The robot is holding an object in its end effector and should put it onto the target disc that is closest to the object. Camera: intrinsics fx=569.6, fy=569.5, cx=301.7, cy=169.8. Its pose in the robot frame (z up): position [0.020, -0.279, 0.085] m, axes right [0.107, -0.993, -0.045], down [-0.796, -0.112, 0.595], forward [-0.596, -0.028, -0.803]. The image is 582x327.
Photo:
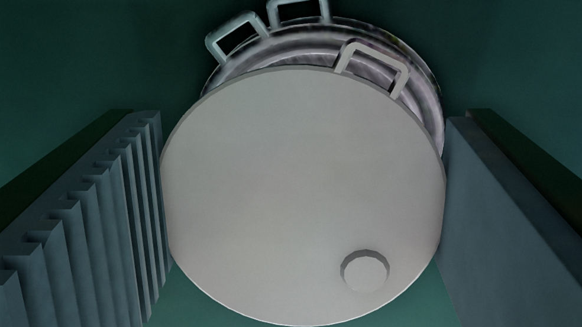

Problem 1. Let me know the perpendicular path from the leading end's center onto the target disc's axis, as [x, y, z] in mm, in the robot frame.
[-0.2, -0.2, 0.0]
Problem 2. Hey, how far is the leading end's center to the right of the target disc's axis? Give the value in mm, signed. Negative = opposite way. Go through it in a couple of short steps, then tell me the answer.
Leading end at [306, 192], target disc at [311, 136]
Gap along the axis ≈ 15.3 mm
Pushed straight on, it lands at [310, 135]
Its miss has a component of 1.4 px to the left
Scale that way ≈ 6.01 px/mm
Offset = 1.4 / 6.01 = 0.2 mm
So: -0.2
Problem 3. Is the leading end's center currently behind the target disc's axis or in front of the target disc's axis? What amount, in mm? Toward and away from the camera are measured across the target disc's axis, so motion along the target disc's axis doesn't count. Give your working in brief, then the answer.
Leading end at [306, 192], target disc at [311, 136]
Gap along the axis ≈ 15.3 mm
Pushed straight on, it lands at [310, 135]
Its miss has a component of 0.8 px toward the viewer
Scale that way ≈ 5.04 px/mm
Offset = 0.8 / 5.04 = 0.2 mm
So: In front, 0.2 mm
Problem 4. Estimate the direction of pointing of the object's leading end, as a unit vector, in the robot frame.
[-0.21, -0.02, -0.98]
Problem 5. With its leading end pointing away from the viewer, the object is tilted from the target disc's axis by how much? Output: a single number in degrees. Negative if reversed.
+12
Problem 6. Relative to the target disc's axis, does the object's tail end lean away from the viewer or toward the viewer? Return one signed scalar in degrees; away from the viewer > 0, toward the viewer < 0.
-12
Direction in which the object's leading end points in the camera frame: [0.04, -0.41, 0.91]
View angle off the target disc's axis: 33°
